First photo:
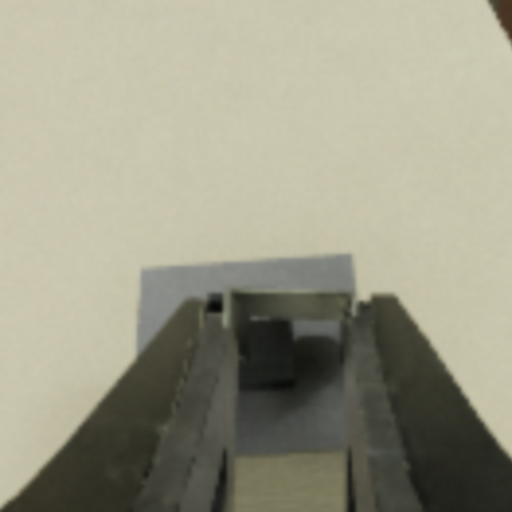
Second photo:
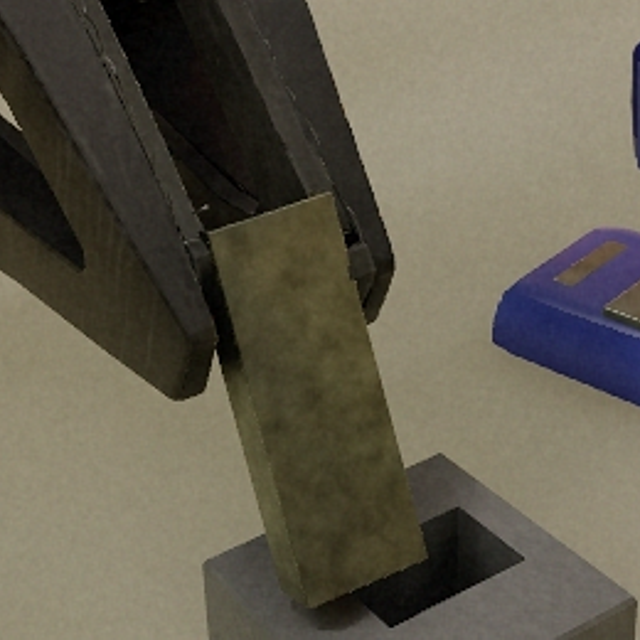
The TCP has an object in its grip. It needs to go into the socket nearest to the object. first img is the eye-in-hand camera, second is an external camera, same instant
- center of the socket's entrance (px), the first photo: (231, 356)
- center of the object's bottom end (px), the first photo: (295, 338)
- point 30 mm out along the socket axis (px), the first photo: (205, 236)
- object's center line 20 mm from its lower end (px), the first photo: (292, 329)
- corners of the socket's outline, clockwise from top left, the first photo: (170, 326), (291, 317), (295, 388), (167, 397)
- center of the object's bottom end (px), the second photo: (354, 574)
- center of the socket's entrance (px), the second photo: (425, 564)
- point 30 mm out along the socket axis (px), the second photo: (424, 283)
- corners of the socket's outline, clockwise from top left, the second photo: (326, 569), (458, 505), (526, 559), (390, 628)
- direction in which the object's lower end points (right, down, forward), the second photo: [0.27, 0.96, 0.07]
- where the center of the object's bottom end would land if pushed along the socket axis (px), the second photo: (355, 602)
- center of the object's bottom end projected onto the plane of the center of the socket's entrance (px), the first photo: (296, 349)
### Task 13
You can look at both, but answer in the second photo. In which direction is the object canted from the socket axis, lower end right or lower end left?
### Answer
right
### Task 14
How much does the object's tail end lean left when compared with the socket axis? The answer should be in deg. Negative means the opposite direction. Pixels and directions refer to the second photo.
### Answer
13
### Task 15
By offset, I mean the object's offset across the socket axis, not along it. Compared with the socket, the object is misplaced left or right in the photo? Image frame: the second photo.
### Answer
Left
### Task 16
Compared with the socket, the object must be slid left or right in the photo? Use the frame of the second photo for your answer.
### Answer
Right
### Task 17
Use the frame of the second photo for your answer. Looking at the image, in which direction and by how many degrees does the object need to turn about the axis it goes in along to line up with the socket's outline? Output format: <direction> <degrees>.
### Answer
counterclockwise 6
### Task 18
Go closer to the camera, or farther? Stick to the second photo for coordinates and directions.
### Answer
Farther.
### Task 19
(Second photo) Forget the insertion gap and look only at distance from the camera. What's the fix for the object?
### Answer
Move it away from the camera.
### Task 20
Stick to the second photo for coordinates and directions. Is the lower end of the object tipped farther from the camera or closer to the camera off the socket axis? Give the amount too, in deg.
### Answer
17 deg closer
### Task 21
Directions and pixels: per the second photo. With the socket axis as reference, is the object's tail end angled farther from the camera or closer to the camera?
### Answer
farther
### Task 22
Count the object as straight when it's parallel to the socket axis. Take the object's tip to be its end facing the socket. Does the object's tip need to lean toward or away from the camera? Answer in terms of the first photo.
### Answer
It needs to lean toward the camera.
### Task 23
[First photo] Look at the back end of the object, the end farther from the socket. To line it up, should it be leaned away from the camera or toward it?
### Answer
Away
